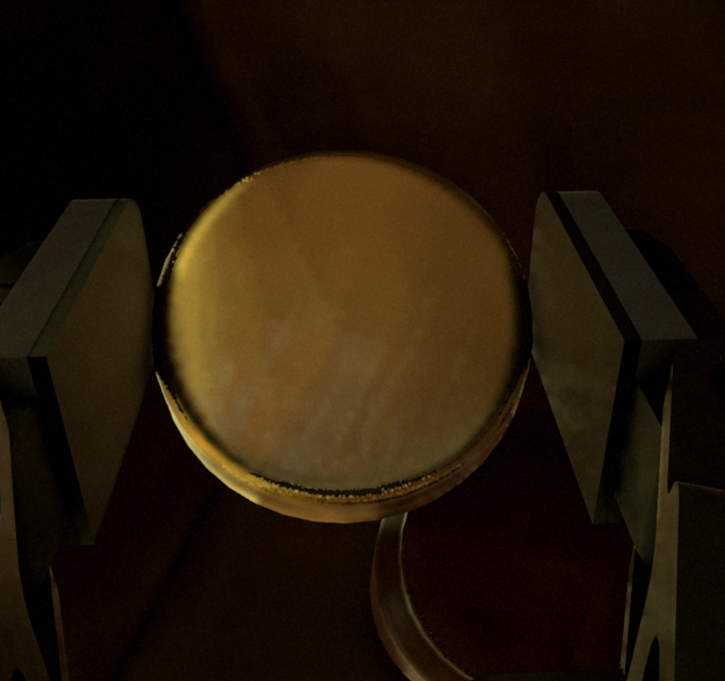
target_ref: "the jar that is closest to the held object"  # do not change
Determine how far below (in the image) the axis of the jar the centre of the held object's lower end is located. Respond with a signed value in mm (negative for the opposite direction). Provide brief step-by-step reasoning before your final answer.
Leading end at (345, 339), jar at (546, 545)
Gap along the axis ≈ 18.3 mm
Pushed straight on, it lands at (346, 381)
Its miss has a component of 161.1 px toward the top of the picture
Scale that way ≈ 6.3 px/mm
Offset = 161.1 / 6.3 = 25.6 mm
Answer: -25.6

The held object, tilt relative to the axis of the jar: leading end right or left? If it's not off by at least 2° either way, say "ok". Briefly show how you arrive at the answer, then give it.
Leading end at (345, 339)
10 mm back along its center line: (344, 312)
If it were straight, that would be at (345, 311)
The difference has a component of 0.6 px left
At about 7.75 px/mm, that's 0.6 / 7.75 = 0.1 mm
Its back end leans asin(0.1 / 10) = 1° that way, so its leading end points right
Answer: ok

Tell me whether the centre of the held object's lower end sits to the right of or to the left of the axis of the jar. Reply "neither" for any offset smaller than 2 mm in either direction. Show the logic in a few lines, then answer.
Leading end at (345, 339), jar at (546, 545)
Gap along the axis ≈ 18.3 mm
Pushed straight on, it lands at (346, 381)
Its miss has a component of 197.7 px left
Scale that way ≈ 6.39 px/mm
Offset = 197.7 / 6.39 = 30.9 mm
Answer: Left
